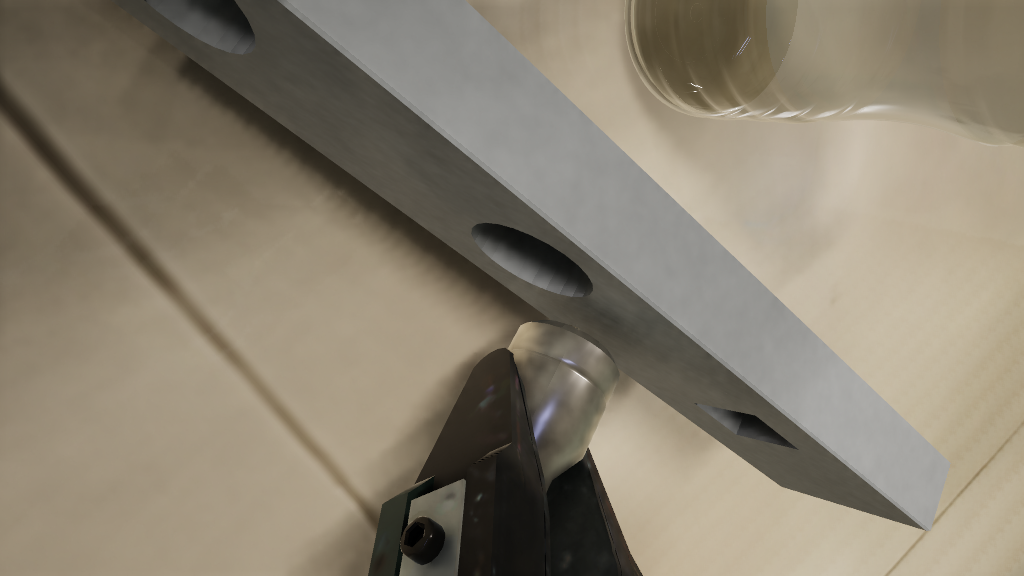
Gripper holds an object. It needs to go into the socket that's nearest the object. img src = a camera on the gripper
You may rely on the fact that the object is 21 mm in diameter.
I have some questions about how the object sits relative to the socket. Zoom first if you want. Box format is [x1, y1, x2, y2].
[420, 120, 770, 470]
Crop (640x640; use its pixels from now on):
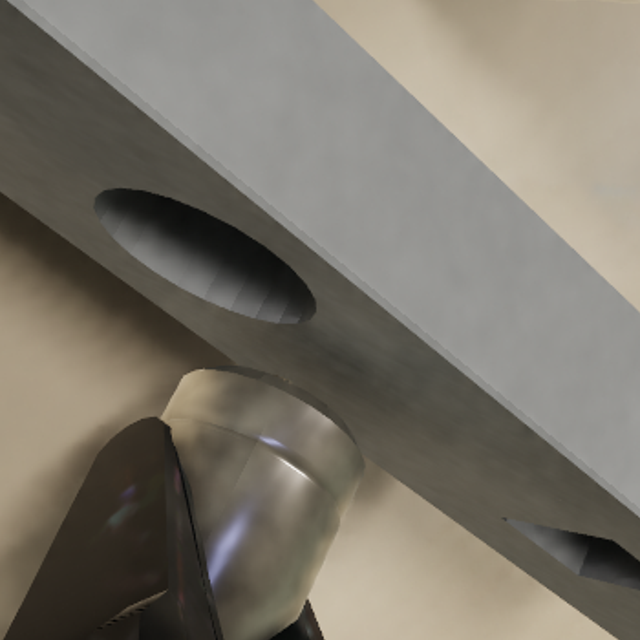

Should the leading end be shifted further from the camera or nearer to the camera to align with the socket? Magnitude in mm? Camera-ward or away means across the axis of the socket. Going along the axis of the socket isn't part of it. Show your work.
Leading end at (278, 413), socket at (203, 259)
Gap along the axis ≈ 7.1 mm
Pushed straight in, it lands at (306, 354)
Its miss has a component of 38.2 px further from the camera
Scale that way ≈ 2.96 px/mm
Offset = 38.2 / 2.96 = 12.9 mm
Final answer: nearer, 12.9 mm

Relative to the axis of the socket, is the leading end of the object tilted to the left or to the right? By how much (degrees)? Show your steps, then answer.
Leading end at (278, 413)
10 mm back along its center line: (236, 495)
If it were straight, that would be at (236, 498)
The difference has a component of 1.7 px to the left
At about 9.89 px/mm, that's 1.7 / 9.89 = 0.2 mm
Its back end leans asin(0.2 / 10) = 1° that way, so its leading end points to the right
Final answer: right, 1°

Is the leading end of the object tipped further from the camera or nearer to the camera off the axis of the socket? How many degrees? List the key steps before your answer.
Leading end at (278, 413)
10 mm back along its center line: (236, 495)
If it were straight, that would be at (236, 498)
The difference has a component of 2.5 px nearer to the camera
At about 1.66 px/mm, that's 2.5 / 1.66 = 1.5 mm
Its back end leans asin(1.5 / 10) = 9° that way, so its leading end points further from the camera
Final answer: further, 9°
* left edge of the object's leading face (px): (192, 367)
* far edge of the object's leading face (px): (258, 441)
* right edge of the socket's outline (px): (314, 315)
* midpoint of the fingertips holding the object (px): (199, 485)
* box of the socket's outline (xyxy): [93, 187, 316, 323]
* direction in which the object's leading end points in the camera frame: [0.45, -0.79, 0.41]
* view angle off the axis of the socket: 72°
